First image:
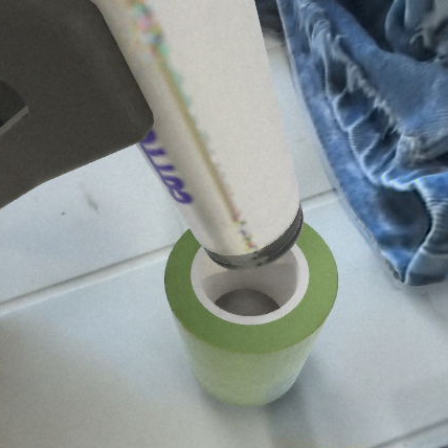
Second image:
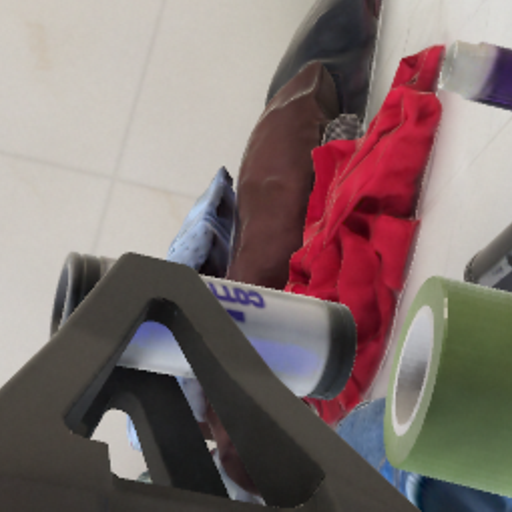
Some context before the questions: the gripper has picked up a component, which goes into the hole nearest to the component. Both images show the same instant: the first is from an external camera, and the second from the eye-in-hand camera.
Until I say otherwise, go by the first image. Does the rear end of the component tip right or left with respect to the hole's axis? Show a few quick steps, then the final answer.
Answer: Leading end at (251, 228)
30 mm back along its center line: (193, 93)
If it were straight, that would be at (260, 80)
The difference has a component of 67.3 px left
At about 7.74 px/mm, that's 67.3 / 7.74 = 8.7 mm
Its rear end leans asin(8.7 / 30) = 17° that way, so its leading end points right
Answer: Left
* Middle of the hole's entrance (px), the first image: (248, 271)
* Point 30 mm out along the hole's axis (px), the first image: (255, 174)
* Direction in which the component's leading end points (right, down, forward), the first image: [0.41, 0.45, 0.80]
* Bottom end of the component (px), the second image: (334, 351)
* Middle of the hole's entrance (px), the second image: (412, 369)
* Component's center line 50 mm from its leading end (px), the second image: (95, 307)
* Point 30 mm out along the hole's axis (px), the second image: (265, 333)
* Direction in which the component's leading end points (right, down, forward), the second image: [0.96, 0.20, 0.21]
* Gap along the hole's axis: 15.8 mm
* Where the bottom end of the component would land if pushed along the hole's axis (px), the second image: (411, 370)
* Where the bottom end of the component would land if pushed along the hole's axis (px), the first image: (248, 270)
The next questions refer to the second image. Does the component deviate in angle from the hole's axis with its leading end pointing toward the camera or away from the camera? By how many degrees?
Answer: Away, 17 deg
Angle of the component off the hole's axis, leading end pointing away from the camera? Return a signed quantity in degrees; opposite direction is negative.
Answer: 17
